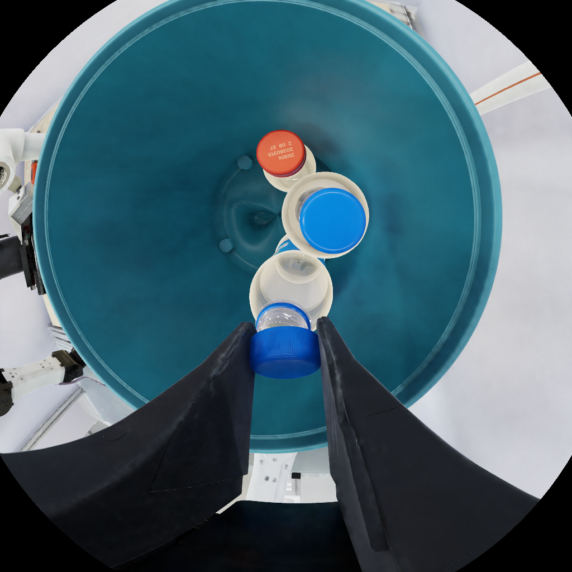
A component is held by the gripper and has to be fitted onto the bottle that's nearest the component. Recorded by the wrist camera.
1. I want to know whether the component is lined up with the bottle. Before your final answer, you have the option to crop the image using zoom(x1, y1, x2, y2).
zoom(240, 300, 360, 420)
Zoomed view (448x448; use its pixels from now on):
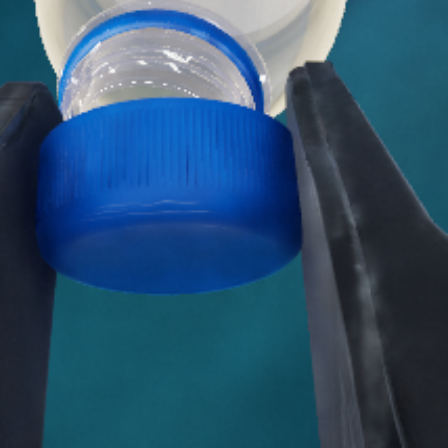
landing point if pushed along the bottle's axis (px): [178, 110]
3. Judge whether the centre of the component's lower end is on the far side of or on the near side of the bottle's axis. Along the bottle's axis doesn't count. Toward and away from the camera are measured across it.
near side
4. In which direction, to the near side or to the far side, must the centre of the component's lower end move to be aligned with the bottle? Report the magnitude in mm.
8.1 mm to the far side
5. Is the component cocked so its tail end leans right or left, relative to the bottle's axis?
right
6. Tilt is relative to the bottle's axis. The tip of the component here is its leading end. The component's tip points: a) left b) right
a
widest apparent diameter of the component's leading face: 259 px
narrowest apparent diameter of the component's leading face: 113 px
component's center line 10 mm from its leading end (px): [170, 238]
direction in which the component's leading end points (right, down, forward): [-0.02, -0.77, 0.64]
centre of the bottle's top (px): [149, 156]
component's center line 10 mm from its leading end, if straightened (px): [158, 211]
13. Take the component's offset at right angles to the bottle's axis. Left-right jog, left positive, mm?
2.5 mm
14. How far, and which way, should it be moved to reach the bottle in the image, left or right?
2.5 mm left
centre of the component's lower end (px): [168, 160]
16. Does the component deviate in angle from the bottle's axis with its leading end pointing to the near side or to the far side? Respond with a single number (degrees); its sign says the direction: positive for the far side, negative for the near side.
-28
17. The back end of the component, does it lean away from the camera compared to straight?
Yes
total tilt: 30 degrees
